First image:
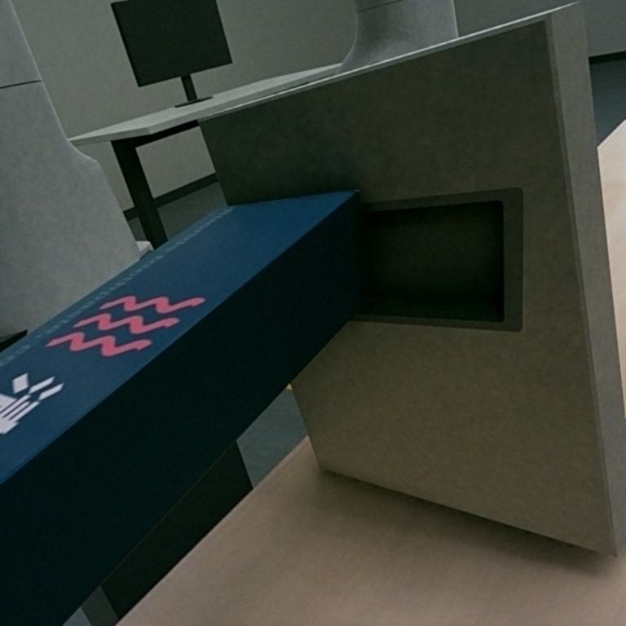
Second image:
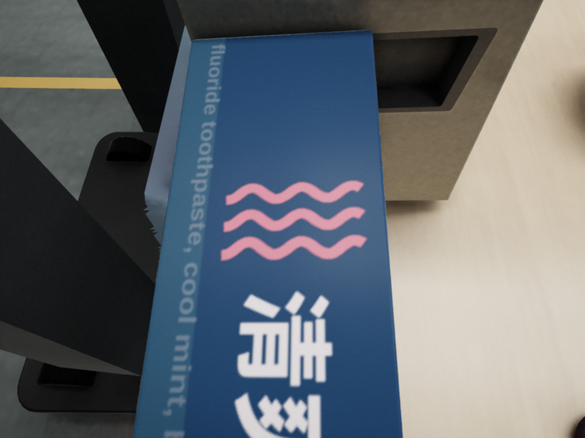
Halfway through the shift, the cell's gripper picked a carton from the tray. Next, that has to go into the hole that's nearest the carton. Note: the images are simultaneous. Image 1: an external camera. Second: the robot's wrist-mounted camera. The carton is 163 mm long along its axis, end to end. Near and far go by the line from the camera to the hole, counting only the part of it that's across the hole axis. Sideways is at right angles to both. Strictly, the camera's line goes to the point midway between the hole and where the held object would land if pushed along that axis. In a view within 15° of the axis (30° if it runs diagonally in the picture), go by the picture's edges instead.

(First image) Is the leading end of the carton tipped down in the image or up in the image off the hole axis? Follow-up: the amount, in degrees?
Up, 5°
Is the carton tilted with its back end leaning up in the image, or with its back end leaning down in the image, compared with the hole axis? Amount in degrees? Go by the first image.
Down, 5°
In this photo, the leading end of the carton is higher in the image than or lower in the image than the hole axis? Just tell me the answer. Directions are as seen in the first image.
Higher
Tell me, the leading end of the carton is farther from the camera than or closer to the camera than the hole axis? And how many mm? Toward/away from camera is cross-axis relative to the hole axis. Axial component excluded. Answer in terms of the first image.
Farther, 25.1 mm
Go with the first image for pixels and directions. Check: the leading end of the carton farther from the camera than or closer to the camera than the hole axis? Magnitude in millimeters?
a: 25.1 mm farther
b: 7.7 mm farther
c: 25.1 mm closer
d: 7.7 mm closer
a
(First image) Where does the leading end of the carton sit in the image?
(293, 246)
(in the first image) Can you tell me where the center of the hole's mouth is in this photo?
(401, 265)
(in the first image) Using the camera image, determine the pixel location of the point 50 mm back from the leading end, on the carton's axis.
(158, 350)
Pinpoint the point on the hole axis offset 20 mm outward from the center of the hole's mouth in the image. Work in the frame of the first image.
(355, 301)
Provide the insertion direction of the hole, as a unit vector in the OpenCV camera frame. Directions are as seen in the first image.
[0.62, -0.46, 0.64]
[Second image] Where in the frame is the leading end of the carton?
(278, 69)
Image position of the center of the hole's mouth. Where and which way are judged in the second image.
(375, 77)
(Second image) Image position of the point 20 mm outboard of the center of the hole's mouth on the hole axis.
(378, 123)
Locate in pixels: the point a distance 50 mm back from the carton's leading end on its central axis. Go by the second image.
(271, 212)
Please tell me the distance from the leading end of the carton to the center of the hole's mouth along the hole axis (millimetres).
3.3 mm
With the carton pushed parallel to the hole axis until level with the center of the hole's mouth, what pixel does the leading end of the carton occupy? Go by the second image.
(279, 62)
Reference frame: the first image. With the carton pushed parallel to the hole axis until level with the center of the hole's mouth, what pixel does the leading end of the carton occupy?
(301, 241)
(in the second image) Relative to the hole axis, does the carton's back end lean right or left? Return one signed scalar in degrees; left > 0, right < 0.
-1
